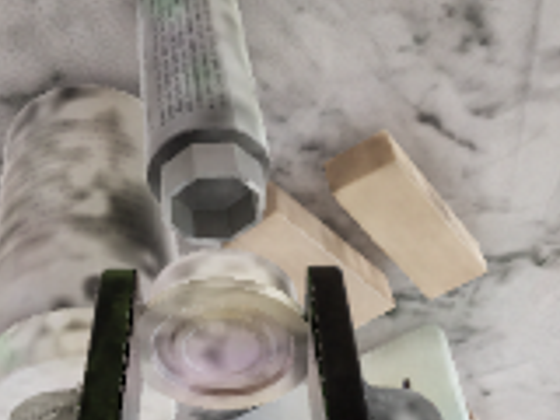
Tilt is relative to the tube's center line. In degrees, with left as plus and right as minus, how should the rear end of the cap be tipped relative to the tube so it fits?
-7°

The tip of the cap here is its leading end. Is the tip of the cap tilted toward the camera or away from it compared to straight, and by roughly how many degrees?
Away from the camera, 4°

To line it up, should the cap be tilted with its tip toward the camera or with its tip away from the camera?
Tilt it 4° with its tip toward the camera.

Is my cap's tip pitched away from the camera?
Yes.
